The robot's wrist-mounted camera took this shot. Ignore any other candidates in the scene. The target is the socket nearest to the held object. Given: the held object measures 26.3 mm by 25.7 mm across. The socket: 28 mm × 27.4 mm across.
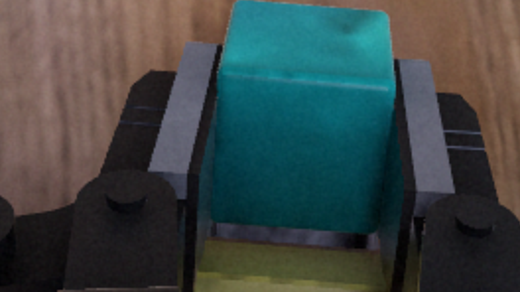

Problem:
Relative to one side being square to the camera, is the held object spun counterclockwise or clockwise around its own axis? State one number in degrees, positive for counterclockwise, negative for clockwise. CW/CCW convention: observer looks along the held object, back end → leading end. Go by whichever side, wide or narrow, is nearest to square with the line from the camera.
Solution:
0.8
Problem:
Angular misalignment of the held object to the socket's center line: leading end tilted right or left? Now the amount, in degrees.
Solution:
Right, 0.1°
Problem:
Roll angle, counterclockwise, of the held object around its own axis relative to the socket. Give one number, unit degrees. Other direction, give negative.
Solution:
0.4
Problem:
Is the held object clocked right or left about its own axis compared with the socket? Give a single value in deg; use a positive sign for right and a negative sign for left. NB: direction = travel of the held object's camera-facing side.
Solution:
0.4
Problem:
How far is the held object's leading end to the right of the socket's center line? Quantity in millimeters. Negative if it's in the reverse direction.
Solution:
0
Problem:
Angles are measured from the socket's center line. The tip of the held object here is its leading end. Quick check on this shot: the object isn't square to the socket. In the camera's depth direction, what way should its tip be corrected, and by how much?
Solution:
Toward the camera, 21.3°
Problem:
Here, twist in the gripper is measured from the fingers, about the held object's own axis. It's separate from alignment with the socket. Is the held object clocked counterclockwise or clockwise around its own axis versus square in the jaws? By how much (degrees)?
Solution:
Clockwise, 0.5°
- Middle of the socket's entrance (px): (291, 218)
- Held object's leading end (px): (296, 183)
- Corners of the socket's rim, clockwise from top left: (215, 191), (370, 204), (380, 250), (199, 235)
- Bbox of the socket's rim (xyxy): [199, 191, 380, 250]
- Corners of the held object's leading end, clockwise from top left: (224, 134), (373, 146), (378, 238), (207, 226)
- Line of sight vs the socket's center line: 74.9°
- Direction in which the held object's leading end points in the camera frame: [-0.09, 0.94, 0.33]
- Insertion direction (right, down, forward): [-0.09, 1.00, -0.03]
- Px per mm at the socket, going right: 6.0
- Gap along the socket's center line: 7 mm
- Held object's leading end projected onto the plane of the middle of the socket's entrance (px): (292, 223)
